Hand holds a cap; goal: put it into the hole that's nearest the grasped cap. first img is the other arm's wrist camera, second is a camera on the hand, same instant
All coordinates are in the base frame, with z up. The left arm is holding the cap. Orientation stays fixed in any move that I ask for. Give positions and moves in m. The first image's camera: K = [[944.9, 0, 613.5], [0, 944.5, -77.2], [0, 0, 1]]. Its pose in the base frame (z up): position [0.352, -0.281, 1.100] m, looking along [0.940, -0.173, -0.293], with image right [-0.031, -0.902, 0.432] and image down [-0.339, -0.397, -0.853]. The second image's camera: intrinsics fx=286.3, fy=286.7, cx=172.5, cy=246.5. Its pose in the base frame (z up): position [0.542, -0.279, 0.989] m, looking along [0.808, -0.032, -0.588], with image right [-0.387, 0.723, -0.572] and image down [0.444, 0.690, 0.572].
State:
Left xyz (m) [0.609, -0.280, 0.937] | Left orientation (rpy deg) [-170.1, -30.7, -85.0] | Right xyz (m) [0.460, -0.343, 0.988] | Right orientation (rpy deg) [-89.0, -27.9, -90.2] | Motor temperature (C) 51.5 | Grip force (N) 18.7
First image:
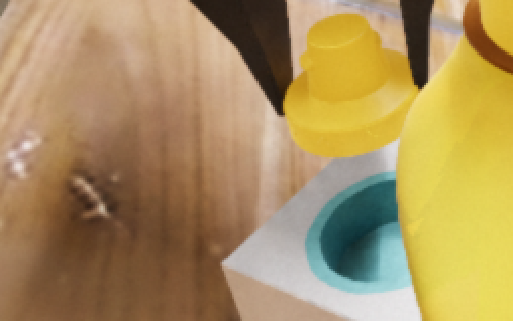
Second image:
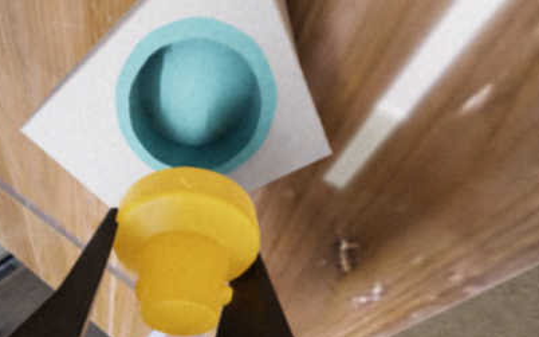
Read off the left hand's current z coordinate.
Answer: 0.937
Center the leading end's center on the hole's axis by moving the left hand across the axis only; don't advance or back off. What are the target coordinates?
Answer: [0.593, -0.287, 0.938]
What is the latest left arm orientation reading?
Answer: [-170.1, -30.7, -85.0]
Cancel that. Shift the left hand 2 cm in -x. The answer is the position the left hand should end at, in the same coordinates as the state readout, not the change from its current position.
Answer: [0.589, -0.280, 0.937]
